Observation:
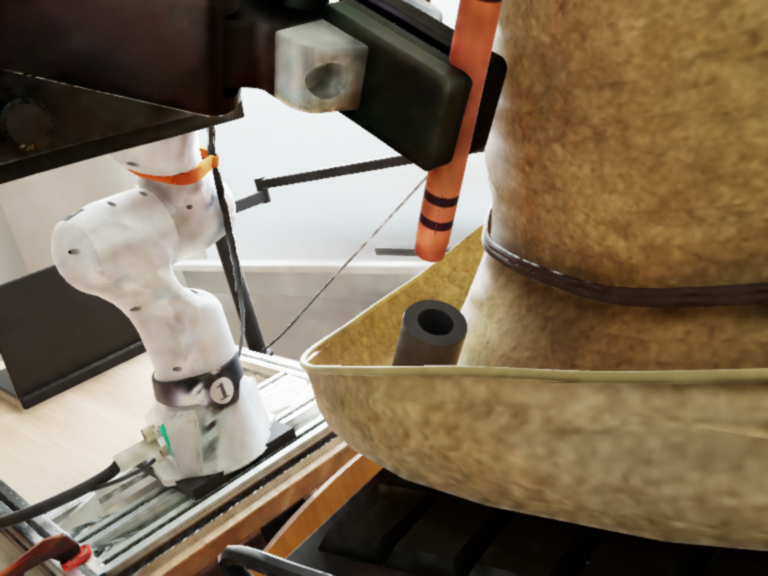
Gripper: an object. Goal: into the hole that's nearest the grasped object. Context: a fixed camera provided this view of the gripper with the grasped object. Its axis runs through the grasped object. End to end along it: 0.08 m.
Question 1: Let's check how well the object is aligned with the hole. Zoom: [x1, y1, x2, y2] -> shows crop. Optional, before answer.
[270, 110, 530, 370]
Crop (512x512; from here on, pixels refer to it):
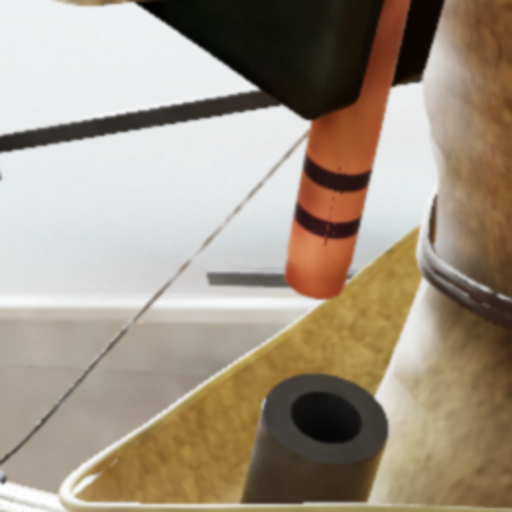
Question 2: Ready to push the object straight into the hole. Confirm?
No. Shift the object 6 mm right and 3 mm to the near side. Then guide it straight in.
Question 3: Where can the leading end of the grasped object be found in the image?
x=313, y=282
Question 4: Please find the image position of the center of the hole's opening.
x=326, y=417
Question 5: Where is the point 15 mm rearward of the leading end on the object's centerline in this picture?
x=335, y=178
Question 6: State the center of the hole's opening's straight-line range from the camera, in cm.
18.8 cm
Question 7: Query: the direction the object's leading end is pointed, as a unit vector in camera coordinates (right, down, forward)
[-0.12, 0.76, 0.64]
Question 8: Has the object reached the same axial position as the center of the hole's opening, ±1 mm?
No
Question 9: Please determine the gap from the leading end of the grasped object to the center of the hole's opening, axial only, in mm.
18
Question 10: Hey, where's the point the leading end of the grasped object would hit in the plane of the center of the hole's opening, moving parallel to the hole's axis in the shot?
x=288, y=388
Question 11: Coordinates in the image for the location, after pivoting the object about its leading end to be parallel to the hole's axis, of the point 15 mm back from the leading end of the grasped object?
x=338, y=180
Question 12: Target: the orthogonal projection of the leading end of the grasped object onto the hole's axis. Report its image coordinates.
x=354, y=311
